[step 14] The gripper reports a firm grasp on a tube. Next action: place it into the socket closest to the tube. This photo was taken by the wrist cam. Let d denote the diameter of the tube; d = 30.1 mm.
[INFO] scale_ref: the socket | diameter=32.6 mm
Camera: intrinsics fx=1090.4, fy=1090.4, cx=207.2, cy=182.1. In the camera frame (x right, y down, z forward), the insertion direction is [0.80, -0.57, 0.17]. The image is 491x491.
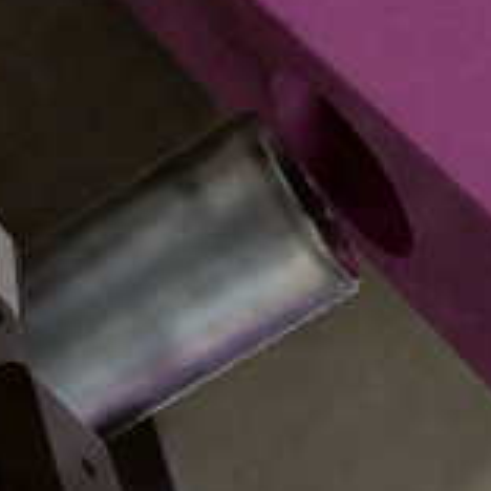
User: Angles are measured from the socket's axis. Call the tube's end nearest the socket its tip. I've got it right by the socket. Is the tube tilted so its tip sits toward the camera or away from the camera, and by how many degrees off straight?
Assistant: Tip toward the camera, 20.8°

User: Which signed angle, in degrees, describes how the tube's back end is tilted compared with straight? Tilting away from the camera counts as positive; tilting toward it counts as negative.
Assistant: +20.8°

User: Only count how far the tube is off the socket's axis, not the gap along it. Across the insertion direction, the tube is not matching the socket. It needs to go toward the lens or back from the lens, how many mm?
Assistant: Back from the lens, 4.3 mm.

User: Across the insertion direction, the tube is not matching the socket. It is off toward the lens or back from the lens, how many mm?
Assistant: Toward the lens, 4.3 mm.

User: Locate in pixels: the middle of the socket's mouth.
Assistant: (339, 166)

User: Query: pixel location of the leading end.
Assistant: (305, 194)

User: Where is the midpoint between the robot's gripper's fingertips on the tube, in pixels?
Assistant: (23, 370)

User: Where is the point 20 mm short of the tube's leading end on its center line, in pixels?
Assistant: (188, 267)

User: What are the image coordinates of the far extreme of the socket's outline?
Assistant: (316, 182)

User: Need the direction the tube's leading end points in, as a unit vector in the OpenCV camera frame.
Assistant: [0.83, -0.53, -0.20]

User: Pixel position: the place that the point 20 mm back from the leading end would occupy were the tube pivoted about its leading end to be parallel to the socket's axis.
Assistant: (191, 277)

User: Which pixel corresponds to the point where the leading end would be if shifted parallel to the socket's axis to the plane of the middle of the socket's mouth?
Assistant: (348, 163)
